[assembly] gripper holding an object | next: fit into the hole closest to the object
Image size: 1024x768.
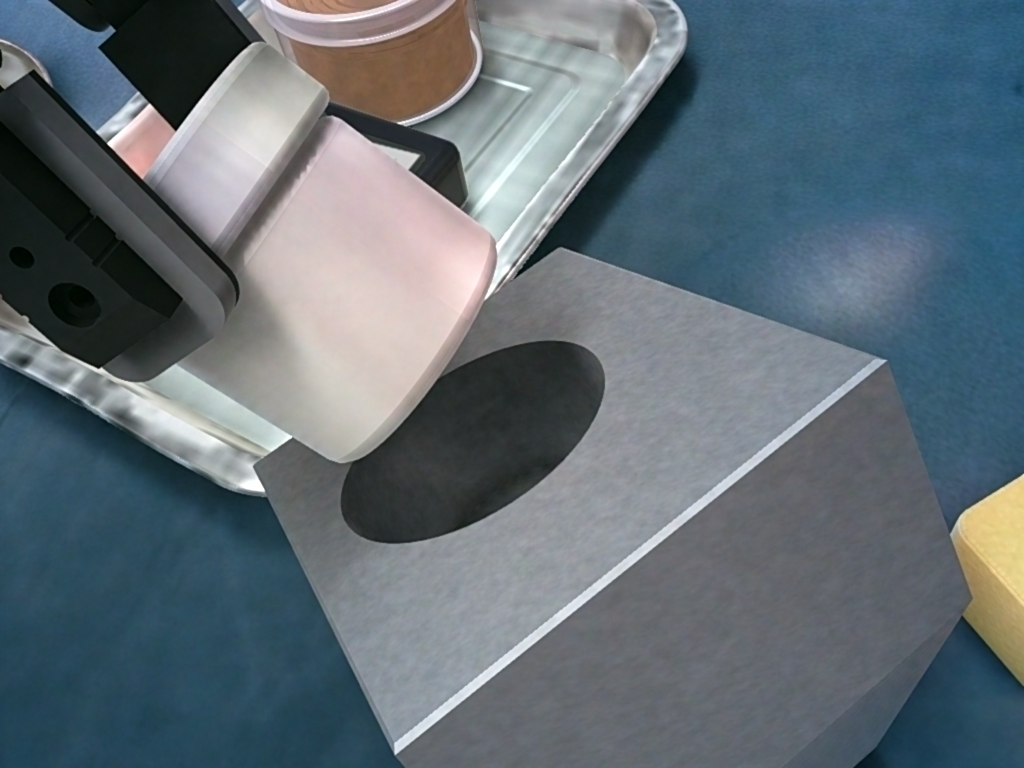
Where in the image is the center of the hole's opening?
(468, 433)
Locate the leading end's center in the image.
(419, 351)
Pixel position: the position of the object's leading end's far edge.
(407, 321)
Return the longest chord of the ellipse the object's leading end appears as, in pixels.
272
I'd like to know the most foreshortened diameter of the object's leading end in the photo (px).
61
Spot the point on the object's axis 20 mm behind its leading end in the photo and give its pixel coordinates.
(321, 284)
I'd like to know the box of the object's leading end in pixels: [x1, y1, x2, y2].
[340, 241, 503, 467]
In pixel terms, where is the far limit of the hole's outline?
(435, 380)
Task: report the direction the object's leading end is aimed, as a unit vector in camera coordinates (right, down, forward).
[0.78, 0.54, 0.32]
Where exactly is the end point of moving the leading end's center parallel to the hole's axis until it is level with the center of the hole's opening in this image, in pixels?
(466, 425)
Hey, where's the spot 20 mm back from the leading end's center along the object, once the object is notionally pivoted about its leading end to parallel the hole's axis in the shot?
(357, 256)
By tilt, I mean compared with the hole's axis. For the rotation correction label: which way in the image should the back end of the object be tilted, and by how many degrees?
Right, 22°
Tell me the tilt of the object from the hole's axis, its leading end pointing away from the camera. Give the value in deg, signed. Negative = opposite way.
-9
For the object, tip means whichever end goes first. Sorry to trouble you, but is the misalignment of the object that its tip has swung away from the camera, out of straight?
No
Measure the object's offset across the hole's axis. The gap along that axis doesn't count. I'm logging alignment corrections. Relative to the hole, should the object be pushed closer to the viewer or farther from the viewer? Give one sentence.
It should be pushed closer to the viewer.
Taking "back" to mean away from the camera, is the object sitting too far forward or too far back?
too far back
